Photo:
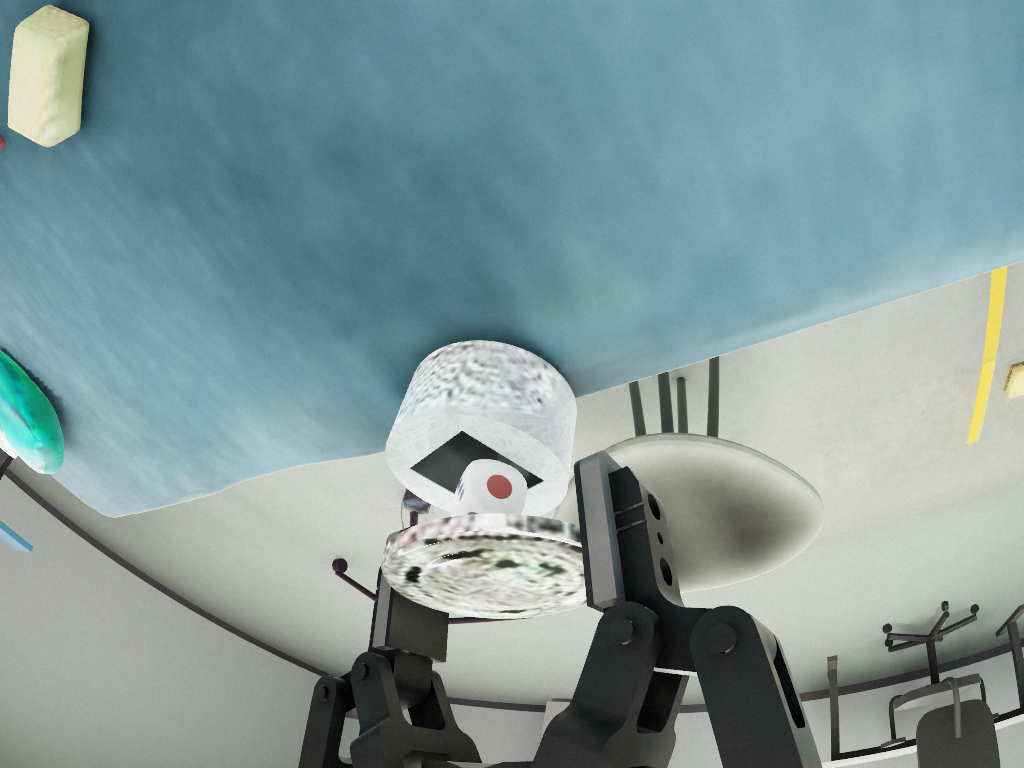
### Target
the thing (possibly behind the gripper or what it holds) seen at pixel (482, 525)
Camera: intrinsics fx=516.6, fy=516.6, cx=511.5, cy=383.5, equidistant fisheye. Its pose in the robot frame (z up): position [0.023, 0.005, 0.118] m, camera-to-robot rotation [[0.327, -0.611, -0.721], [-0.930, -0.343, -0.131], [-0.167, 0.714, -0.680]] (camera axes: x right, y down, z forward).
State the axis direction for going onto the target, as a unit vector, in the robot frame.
[0.00, 0.00, -1.00]
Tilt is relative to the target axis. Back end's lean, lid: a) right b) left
a
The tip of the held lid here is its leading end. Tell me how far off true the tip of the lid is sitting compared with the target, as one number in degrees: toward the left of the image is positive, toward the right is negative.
9°
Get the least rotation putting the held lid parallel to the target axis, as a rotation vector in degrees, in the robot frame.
[-9, -3, 0]
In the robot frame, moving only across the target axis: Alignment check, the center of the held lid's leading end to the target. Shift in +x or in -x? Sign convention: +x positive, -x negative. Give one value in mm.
-8.0
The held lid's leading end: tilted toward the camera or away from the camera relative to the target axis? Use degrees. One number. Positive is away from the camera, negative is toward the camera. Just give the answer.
1
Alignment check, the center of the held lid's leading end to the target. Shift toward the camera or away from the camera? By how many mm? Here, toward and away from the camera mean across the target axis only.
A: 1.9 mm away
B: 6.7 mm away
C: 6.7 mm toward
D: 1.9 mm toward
B
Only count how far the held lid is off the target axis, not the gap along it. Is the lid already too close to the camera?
Yes
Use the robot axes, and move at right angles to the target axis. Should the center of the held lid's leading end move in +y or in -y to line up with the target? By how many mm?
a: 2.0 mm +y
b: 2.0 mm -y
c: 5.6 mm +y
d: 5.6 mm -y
c
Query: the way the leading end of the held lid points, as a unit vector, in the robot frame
[-0.06, 0.15, -0.99]
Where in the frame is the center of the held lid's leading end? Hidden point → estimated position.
[500, 570]
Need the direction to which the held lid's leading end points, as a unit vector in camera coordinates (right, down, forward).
[0.00, -0.72, 0.69]
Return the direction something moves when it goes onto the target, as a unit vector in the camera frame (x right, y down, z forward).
[0.17, -0.71, 0.68]
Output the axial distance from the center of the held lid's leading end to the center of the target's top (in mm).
15.0 mm
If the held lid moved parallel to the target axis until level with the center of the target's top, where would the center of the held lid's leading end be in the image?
[510, 520]
